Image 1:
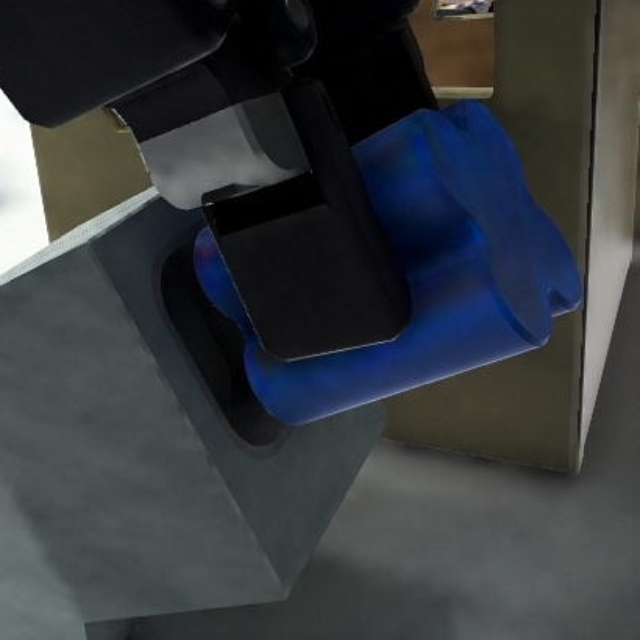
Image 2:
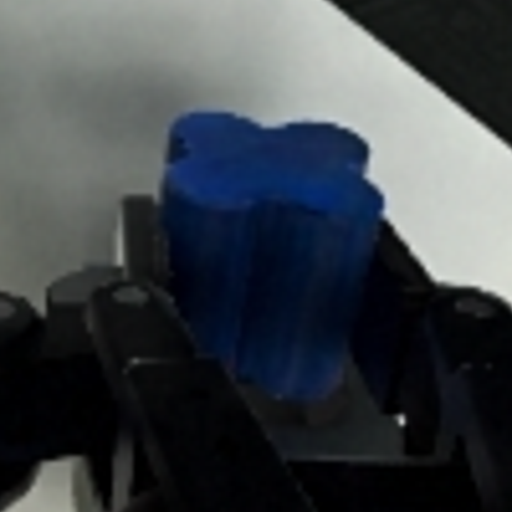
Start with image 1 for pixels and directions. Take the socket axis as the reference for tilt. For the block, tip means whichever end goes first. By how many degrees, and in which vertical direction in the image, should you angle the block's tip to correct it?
3° up
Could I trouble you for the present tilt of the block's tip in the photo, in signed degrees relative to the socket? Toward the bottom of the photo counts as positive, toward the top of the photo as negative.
+3°
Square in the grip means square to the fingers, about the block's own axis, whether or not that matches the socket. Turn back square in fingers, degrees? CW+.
-7°
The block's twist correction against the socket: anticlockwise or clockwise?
The twist correction is anticlockwise.
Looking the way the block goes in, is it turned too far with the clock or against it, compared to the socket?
With it
